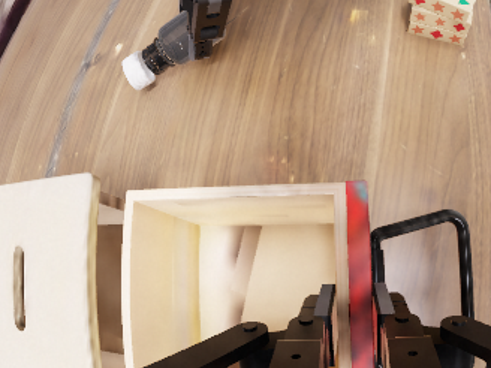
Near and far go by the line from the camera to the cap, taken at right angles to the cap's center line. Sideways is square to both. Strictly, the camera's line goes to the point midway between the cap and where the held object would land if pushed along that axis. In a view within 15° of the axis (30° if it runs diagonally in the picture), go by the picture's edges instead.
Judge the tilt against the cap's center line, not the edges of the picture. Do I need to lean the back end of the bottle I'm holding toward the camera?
No.

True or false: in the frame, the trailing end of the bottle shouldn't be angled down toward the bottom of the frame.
False

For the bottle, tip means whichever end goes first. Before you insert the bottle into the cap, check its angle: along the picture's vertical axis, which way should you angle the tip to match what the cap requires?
Up
